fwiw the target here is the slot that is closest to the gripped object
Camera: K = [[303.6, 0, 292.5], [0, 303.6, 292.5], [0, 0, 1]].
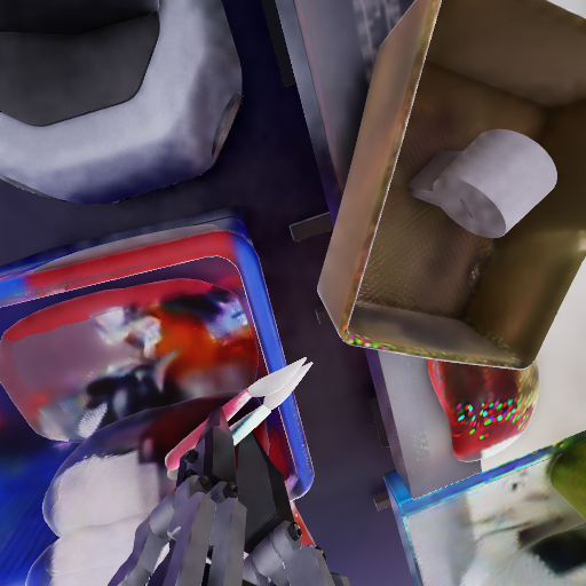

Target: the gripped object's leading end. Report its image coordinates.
(309, 359)
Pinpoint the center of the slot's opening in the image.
(466, 208)
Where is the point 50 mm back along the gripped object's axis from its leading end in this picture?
(241, 417)
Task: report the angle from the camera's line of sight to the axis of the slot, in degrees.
66.0 deg
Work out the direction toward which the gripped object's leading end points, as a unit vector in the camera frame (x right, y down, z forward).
[0.74, -0.66, -0.13]
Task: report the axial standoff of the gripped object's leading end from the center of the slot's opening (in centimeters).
10.65 cm
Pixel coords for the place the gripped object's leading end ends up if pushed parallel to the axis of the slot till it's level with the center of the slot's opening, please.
(462, 211)
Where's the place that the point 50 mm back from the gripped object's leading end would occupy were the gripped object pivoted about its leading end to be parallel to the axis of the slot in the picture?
(245, 422)
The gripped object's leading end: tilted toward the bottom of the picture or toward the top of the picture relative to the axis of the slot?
Down
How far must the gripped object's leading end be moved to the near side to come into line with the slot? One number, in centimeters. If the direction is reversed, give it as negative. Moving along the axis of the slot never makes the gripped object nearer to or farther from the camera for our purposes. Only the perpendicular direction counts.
0.46
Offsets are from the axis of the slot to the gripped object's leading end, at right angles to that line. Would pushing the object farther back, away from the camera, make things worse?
Yes
